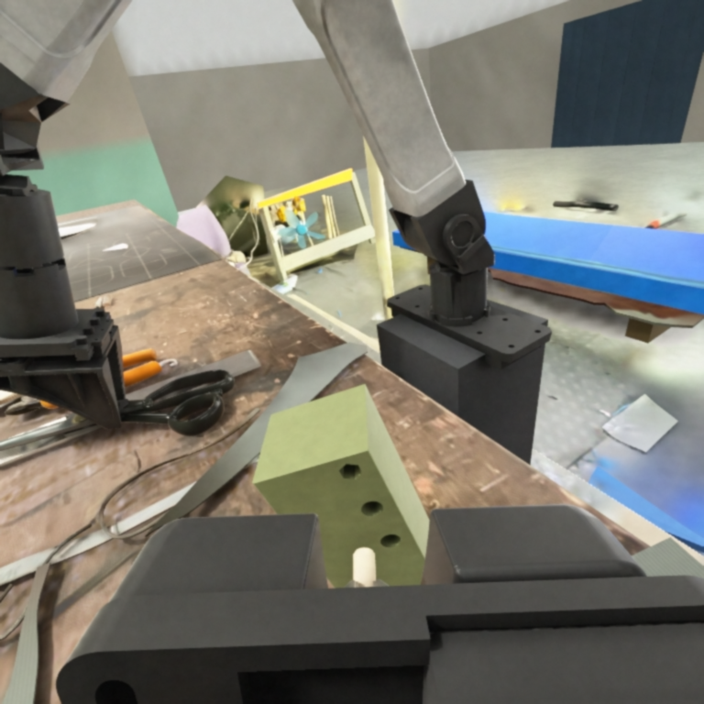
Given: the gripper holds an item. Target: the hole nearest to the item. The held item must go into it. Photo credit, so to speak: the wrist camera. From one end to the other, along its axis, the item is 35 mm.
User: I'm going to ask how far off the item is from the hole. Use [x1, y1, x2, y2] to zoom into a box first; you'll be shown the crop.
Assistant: [280, 490, 410, 620]
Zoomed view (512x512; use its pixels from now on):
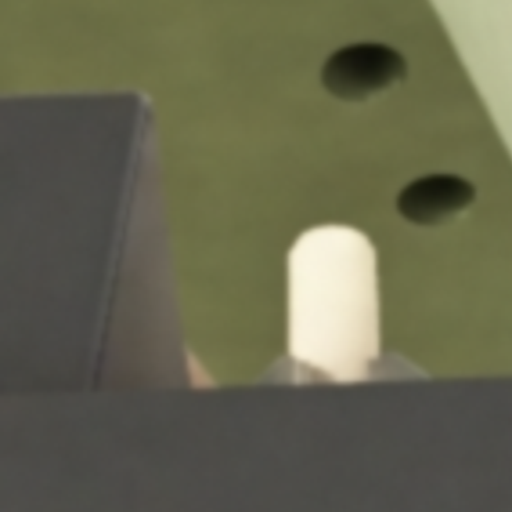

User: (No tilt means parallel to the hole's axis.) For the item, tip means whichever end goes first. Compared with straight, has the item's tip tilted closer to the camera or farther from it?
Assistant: Closer to the camera.

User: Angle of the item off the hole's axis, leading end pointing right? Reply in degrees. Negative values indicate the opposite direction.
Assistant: 1

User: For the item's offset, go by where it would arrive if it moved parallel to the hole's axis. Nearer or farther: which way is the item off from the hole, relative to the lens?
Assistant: Farther

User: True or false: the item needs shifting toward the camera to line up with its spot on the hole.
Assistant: True

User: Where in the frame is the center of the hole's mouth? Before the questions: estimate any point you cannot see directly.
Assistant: [364, 72]

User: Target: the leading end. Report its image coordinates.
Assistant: [332, 237]

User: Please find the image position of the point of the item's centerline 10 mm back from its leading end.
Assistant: [334, 351]

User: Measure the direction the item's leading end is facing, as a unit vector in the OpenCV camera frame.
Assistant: [0.00, -0.69, 0.73]

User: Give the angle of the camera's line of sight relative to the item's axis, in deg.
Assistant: 71 degrees

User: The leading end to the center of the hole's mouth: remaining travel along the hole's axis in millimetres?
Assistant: 15 mm

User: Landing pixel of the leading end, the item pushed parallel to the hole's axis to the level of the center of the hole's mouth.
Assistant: [328, 101]

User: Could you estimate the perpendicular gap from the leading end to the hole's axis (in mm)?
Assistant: 6 mm
